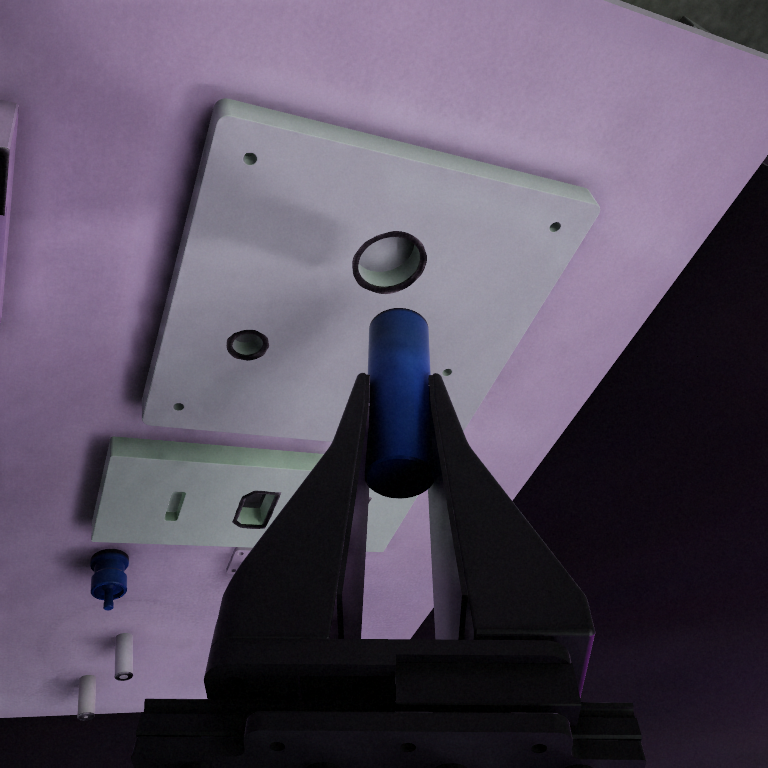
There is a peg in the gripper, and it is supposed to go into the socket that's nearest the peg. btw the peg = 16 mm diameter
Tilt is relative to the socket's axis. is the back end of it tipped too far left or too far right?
left
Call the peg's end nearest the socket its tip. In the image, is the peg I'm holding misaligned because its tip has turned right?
Yes
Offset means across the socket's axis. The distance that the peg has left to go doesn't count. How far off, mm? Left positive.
3 mm
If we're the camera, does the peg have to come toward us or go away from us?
toward us
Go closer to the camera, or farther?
Closer.
